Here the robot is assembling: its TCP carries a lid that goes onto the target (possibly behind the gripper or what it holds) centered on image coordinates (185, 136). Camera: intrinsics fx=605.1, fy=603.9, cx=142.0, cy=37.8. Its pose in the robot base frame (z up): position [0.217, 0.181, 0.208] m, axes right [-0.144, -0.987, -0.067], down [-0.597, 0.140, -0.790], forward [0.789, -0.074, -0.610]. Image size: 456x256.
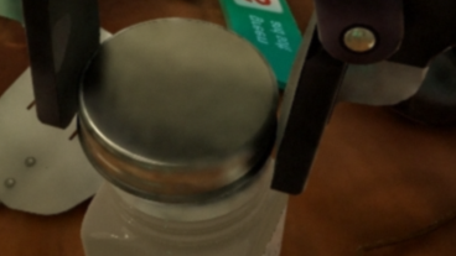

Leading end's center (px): (176, 116)
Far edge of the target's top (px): (182, 79)
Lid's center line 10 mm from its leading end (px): (177, 87)
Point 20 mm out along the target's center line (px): (183, 70)
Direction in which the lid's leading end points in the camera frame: [0.02, 0.72, 0.70]
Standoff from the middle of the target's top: 6 mm
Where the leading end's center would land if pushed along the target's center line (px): (177, 134)
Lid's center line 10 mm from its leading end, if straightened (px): (174, 83)

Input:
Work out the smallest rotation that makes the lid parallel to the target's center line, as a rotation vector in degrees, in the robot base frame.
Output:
[-2, 7, 0]

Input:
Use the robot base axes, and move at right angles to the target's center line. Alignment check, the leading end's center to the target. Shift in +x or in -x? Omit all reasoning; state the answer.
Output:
-x

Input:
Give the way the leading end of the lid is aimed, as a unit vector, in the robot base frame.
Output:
[0.12, 0.03, -0.99]

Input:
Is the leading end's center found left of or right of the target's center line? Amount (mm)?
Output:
2 mm left

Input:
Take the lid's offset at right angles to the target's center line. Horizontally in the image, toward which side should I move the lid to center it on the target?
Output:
The right.

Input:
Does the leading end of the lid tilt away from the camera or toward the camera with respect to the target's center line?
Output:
Away

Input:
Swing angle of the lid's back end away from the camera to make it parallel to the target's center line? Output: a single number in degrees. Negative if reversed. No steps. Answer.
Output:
6.4
